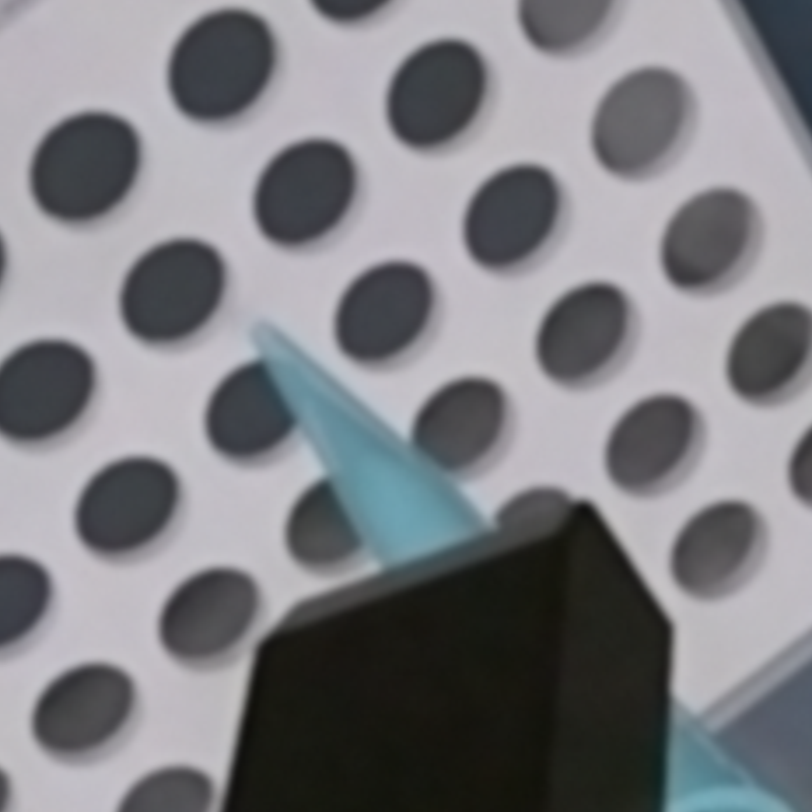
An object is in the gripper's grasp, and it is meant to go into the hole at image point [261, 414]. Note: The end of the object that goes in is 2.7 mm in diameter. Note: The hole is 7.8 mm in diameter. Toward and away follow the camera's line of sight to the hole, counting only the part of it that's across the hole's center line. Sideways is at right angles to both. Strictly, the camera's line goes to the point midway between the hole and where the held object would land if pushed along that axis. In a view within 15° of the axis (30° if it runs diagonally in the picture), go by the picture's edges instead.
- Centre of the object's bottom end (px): (261, 331)
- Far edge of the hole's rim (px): (296, 451)
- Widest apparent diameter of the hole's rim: 119 px
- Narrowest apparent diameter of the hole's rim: 101 px
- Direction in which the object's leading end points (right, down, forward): [-0.28, -0.38, 0.88]
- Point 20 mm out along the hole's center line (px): (377, 543)
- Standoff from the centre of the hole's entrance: 1.5 mm
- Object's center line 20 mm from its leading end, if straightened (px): (379, 454)
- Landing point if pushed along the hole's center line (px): (253, 322)

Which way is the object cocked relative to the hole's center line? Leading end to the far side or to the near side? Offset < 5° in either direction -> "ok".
ok

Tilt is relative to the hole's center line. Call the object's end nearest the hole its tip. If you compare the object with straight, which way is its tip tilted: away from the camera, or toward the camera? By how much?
Away from the camera, 3 degrees

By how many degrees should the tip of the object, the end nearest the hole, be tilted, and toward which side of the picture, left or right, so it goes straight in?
2° to the left

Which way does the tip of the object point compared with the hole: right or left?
Right

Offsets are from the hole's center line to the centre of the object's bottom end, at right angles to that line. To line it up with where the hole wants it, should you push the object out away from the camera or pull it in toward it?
Push out

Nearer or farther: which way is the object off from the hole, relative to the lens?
Nearer
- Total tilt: 4°
